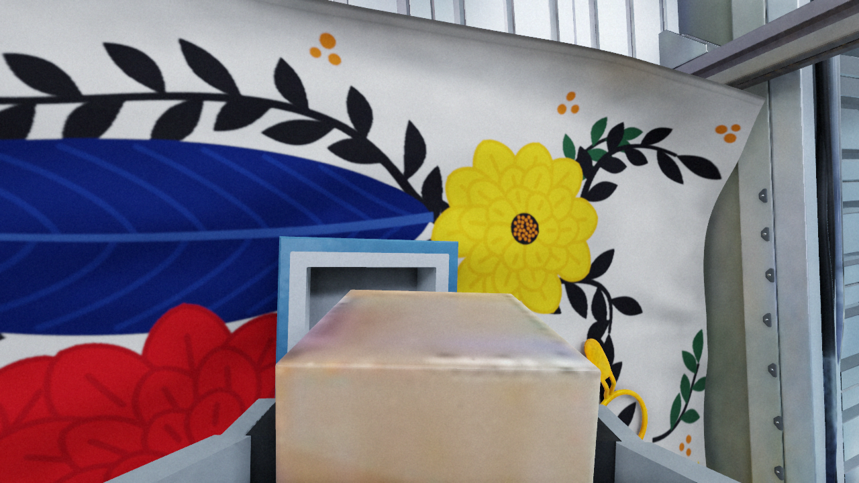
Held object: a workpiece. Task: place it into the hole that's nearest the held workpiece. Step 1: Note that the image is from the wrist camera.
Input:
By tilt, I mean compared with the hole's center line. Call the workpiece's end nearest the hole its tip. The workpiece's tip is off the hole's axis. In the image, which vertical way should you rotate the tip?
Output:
Down
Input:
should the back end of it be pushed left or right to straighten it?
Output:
right
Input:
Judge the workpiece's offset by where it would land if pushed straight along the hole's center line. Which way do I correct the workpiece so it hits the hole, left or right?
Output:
left
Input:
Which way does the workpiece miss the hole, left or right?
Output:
right
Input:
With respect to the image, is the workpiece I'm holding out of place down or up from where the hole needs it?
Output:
down
